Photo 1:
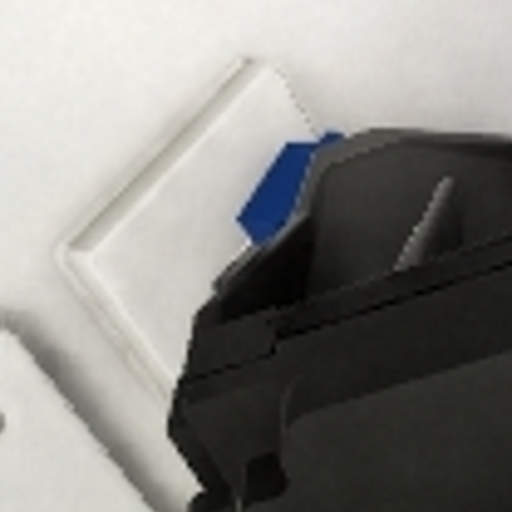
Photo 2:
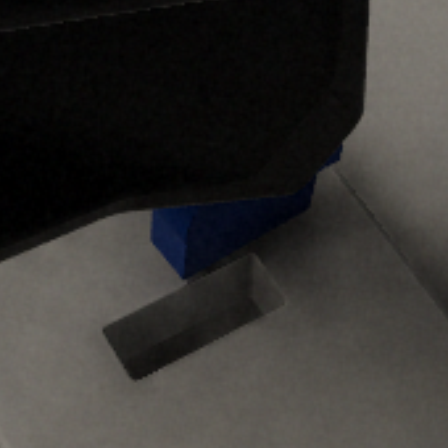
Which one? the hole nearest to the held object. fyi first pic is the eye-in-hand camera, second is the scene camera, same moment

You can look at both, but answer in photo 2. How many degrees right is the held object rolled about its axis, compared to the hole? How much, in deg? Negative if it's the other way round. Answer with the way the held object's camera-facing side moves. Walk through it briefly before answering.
Across its leading end, its midline runs from (166, 260) to (292, 189)
Matched to the hole, that would run from (162, 254) to (297, 195)
So it's rolled about 6° right
So: 6
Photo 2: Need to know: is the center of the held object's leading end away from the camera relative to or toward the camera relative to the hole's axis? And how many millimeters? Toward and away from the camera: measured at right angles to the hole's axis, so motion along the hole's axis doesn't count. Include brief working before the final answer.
Photo 2: leading end at (231, 224), hole at (195, 315)
Photo 1: leading end at (271, 192), hole at (257, 260)
Let g be the gap along the axis, d the offset away from photo 2's camera, and s the offset to the right in photo 2
s ≈ 4.0 mm
In photo 2 it looks 10.3 mm out along the axis: 0.47 g + 0.88 d - 0.03 s = 10.3
In photo 1 it looks -0.1 mm out along the axis: 0.67 g - 0.3 d + 0.68 s = -0.1
Solving: g = 0.9 mm, d = 11.4 mm
So: Away, 11.4 mm
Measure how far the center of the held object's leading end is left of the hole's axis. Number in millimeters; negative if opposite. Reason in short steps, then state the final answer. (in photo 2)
Leading end at (231, 224), hole at (195, 315)
Gap along the axis ≈ 0.8 mm
Pushed straight in, it lands at (231, 228)
Its miss has a component of 35.8 px right
Scale that way ≈ 8.87 px/mm
Offset = 35.8 / 8.87 = 4.0 mm
So: -4.0
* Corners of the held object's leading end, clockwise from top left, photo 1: (286, 141), (305, 166), (255, 244), (235, 219)
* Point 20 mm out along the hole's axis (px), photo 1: (338, 278)
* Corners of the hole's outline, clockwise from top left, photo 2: (100, 328), (253, 251), (288, 302), (133, 382)
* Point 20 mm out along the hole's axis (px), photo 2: (192, 216)
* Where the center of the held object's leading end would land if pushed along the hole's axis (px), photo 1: (268, 191)
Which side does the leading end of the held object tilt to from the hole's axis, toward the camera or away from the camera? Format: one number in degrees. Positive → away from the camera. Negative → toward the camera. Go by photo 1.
-3
